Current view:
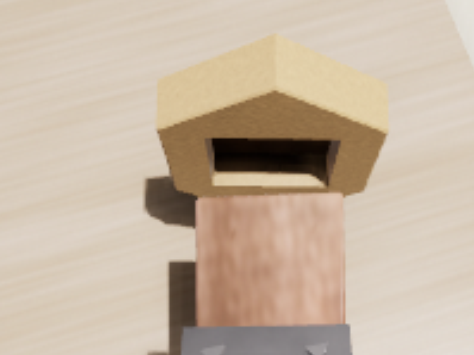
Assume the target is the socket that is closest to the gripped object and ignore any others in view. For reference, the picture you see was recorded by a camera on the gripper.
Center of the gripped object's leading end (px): [274, 208]
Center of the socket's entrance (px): [272, 164]
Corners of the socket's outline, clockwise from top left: [204, 137], [341, 139], [328, 186], [212, 185]
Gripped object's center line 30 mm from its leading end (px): [275, 310]
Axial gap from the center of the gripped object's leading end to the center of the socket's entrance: 21.1 mm
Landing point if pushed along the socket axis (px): [273, 143]
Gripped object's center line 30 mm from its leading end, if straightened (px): [275, 307]
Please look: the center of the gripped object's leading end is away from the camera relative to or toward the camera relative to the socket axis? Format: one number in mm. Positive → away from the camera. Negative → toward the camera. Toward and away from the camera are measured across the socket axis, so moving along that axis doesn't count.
-12.8
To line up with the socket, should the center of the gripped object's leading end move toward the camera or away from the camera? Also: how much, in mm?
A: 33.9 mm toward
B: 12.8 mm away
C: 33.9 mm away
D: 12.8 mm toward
B
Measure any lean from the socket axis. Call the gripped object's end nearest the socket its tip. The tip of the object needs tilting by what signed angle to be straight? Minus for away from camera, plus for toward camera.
-9°
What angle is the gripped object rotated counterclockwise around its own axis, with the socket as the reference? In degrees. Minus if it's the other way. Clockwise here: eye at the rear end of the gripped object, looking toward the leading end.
+8
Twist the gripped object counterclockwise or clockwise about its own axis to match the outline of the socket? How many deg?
Clockwise, 8°
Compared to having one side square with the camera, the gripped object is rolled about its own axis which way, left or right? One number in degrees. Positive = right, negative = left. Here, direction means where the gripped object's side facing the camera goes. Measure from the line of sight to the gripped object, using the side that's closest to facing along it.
-6
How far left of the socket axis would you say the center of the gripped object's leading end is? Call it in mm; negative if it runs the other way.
-0.7
